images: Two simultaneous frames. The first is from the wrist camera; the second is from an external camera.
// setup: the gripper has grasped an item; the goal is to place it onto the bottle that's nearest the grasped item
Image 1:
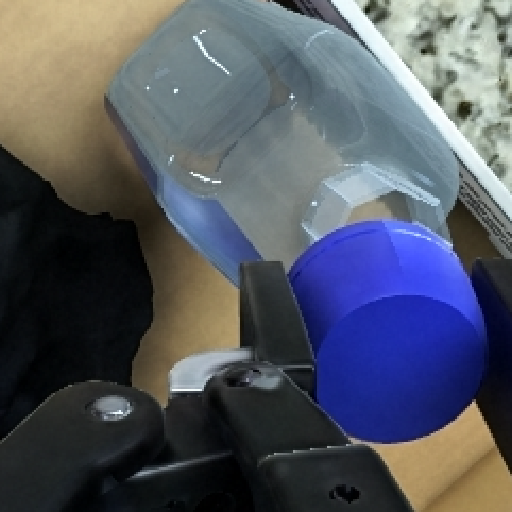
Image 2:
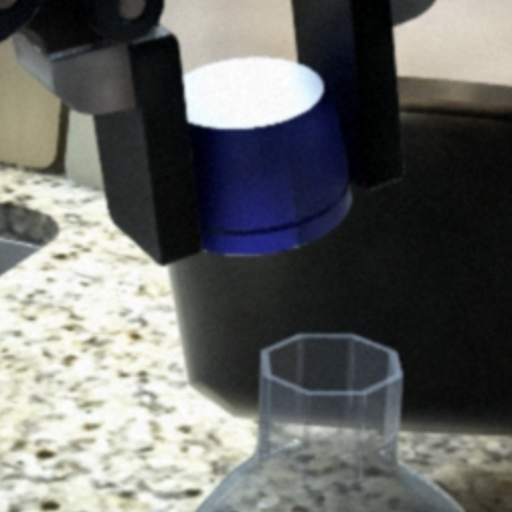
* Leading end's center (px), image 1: [371, 306]
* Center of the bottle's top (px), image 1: [390, 246]
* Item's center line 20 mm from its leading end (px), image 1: [396, 366]
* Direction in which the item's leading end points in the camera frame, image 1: [-0.01, -0.41, 0.91]
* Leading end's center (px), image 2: [256, 209]
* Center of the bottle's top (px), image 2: [330, 363]
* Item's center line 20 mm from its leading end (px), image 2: [246, 100]
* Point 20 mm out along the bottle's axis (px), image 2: [335, 257]
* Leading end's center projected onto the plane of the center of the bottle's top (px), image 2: [251, 378]
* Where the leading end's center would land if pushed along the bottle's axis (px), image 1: [314, 250]
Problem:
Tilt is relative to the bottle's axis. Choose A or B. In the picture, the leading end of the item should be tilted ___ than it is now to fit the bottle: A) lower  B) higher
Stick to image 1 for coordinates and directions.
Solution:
A
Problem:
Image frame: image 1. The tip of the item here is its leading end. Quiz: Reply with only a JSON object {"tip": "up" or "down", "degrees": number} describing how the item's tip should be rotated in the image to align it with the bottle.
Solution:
{"tip": "down", "degrees": 5.4}
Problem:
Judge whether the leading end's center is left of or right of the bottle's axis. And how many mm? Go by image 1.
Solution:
Left, 15.2 mm
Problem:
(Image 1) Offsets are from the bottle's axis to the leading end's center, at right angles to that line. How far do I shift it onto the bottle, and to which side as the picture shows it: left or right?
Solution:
15.2 mm to the right
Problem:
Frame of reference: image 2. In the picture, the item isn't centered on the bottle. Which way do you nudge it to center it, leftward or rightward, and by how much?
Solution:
Rightward, 13.5 mm
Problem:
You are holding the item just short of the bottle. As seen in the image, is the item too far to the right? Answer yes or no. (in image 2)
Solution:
No
